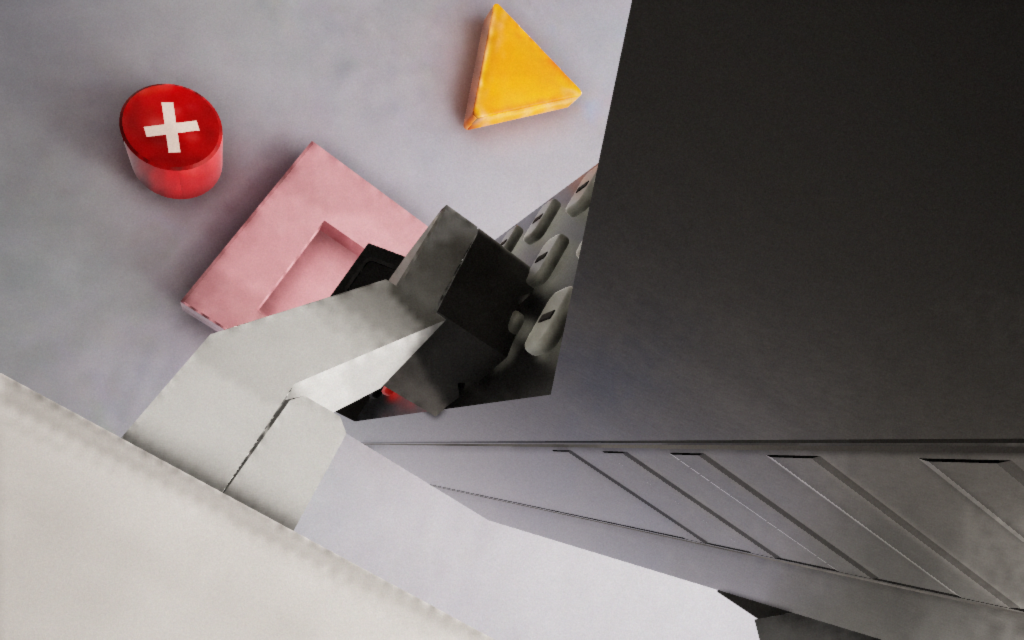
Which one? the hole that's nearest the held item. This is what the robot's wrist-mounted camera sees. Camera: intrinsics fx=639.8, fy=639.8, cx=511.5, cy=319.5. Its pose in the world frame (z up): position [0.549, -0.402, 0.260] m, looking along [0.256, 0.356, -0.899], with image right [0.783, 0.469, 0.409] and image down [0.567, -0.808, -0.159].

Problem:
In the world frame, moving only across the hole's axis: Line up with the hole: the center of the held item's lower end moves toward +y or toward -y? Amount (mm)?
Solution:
27.1 mm +y
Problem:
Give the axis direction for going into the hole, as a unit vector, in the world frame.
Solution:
[0.00, 0.00, -1.00]
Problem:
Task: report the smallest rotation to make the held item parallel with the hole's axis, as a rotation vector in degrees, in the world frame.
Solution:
[0, 1, 0]
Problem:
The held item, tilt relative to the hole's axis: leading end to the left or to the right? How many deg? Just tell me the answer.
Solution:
1 degree right
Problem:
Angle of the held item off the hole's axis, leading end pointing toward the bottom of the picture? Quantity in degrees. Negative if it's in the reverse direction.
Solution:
+1
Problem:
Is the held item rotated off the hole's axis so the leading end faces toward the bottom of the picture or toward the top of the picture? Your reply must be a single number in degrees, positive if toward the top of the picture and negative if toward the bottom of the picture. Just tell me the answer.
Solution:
-1
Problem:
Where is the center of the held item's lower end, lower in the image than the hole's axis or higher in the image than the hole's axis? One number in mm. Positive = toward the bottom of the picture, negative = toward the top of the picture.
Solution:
+32.0
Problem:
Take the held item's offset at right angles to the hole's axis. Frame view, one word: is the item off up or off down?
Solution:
down
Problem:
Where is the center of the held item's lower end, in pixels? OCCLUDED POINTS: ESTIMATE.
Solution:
(423, 392)
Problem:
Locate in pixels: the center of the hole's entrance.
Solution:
(372, 318)
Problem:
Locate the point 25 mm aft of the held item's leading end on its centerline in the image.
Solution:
(451, 385)
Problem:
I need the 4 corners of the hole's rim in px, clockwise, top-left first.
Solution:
(324, 220), (474, 326), (420, 416), (255, 310)
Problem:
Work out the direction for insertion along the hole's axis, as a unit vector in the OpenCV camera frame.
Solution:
[-0.41, 0.16, 0.90]
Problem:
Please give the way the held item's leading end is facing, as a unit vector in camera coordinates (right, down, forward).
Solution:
[-0.39, 0.17, 0.90]
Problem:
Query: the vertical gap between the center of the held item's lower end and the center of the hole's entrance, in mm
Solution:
68.7
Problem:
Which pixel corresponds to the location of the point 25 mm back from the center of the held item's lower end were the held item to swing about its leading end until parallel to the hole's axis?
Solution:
(453, 386)
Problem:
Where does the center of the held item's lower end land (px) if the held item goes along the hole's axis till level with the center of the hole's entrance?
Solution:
(371, 402)
